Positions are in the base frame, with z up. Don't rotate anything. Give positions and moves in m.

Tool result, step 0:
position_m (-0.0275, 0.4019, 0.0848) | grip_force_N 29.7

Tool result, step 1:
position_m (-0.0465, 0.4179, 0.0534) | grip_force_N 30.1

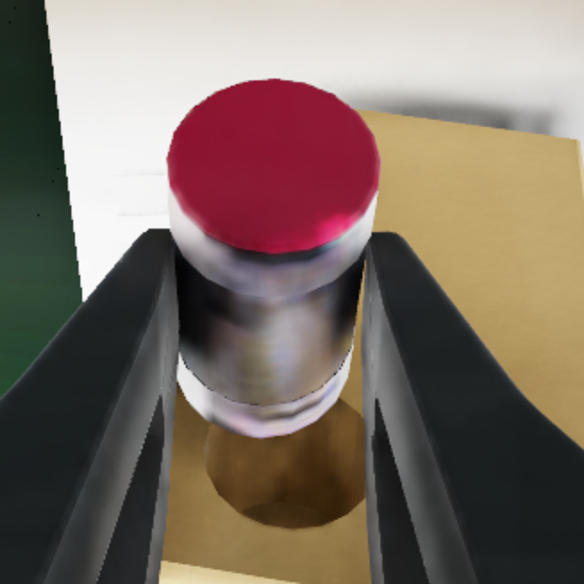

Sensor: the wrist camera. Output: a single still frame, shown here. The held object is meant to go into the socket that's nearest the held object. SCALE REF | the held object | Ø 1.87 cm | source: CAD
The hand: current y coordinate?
0.4179
